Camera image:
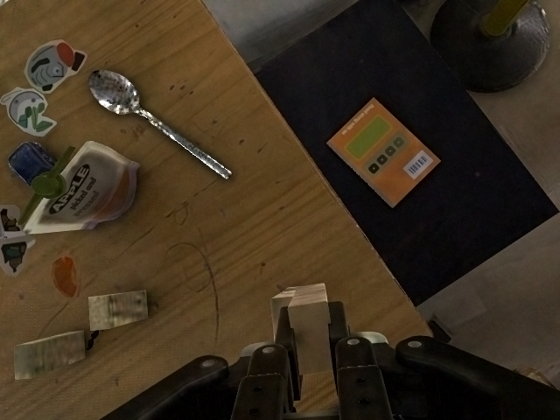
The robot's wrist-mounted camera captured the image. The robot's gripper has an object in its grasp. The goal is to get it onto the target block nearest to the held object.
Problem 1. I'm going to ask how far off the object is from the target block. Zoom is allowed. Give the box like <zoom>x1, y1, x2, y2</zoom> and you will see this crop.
<zoom>260, 250, 390, 380</zoom>
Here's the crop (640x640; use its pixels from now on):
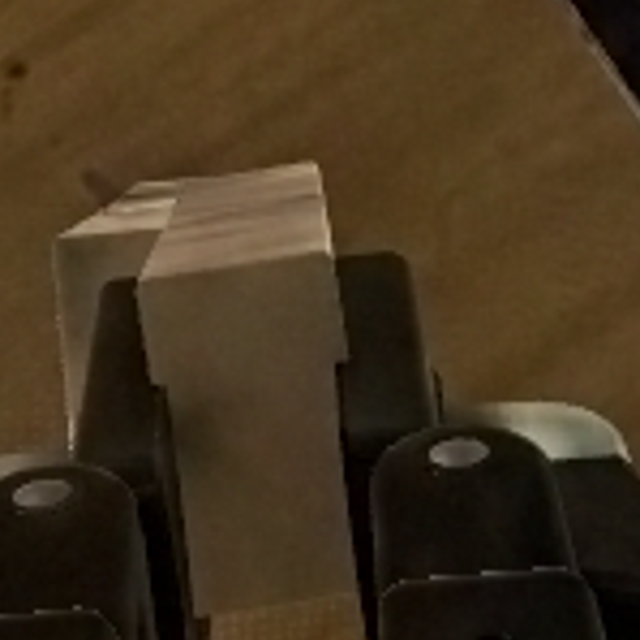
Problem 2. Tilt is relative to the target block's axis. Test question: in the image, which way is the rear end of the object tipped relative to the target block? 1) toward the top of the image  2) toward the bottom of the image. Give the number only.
2
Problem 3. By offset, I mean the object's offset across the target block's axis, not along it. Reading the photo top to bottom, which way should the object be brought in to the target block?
Toward the bottom
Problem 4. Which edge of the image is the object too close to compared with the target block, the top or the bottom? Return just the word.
top
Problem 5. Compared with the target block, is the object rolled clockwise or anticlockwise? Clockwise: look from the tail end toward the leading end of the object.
Anticlockwise
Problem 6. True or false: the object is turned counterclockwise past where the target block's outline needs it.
True
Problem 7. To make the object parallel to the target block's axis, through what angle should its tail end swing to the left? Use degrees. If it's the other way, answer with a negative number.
1
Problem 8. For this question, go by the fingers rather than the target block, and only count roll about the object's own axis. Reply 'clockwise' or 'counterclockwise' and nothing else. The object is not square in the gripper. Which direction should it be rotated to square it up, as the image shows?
clockwise
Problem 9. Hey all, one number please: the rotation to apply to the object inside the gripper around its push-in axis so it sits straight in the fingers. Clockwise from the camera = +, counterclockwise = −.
3°
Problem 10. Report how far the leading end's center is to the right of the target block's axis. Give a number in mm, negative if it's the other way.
16.2
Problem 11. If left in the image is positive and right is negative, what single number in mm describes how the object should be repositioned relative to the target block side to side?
+16.2 mm
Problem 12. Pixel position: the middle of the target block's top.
(126, 344)
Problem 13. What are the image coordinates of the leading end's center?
(268, 286)
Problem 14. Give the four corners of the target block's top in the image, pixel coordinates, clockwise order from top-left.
(48, 237), (181, 224), (205, 453), (71, 466)
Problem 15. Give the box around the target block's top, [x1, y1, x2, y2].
[48, 224, 205, 466]
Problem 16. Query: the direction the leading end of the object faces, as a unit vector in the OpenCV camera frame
[0.08, 0.08, 0.99]
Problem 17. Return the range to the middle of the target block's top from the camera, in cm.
25.6 cm
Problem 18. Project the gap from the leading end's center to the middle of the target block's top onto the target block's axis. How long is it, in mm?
Can't tell exactly from nearly end-on: about 2 to 29 mm. A look from the side would help.
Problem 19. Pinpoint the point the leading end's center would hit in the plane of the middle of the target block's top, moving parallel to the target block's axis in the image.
(270, 279)
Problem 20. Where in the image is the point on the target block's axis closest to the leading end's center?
(120, 354)
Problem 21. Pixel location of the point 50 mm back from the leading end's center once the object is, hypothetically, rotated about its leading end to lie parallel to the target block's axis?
(260, 344)
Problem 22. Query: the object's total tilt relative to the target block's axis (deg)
2°
